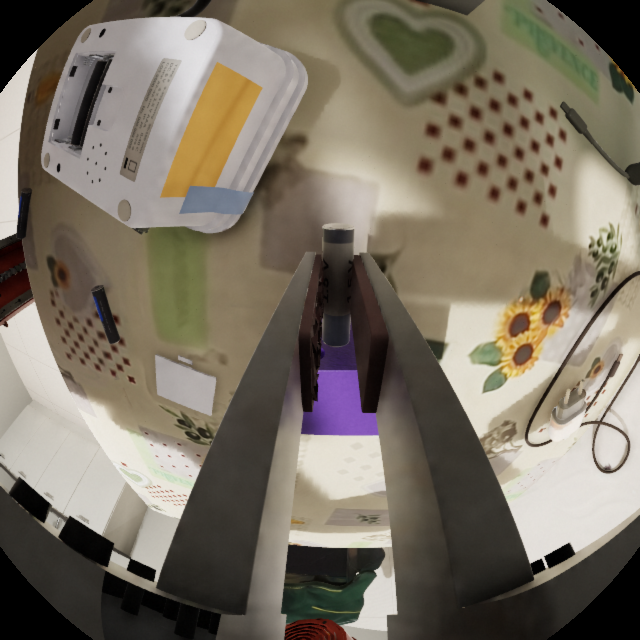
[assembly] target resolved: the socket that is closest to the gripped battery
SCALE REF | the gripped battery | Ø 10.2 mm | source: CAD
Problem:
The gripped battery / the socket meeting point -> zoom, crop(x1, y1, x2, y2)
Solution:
crop(270, 250, 410, 390)
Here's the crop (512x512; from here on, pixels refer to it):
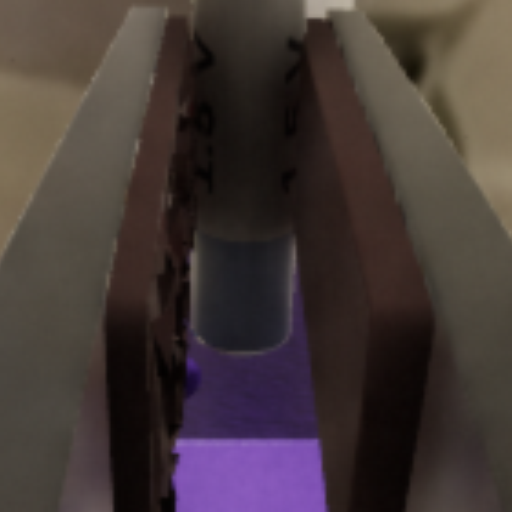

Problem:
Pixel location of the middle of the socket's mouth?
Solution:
[150, 380]

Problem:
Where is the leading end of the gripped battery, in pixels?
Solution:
[241, 340]

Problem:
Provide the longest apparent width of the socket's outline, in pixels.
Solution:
101 px

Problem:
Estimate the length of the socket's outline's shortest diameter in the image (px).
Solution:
58 px

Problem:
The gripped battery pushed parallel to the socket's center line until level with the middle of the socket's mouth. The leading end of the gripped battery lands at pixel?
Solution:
[243, 374]

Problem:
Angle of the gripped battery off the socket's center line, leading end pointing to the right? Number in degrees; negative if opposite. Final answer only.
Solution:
-5

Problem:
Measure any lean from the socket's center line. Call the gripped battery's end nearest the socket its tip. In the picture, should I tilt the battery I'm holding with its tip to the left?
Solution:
No

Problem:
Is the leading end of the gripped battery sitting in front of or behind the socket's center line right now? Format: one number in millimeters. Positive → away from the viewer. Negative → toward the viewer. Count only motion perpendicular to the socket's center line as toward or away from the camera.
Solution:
-1

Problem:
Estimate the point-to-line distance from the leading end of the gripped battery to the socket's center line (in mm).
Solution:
10 mm
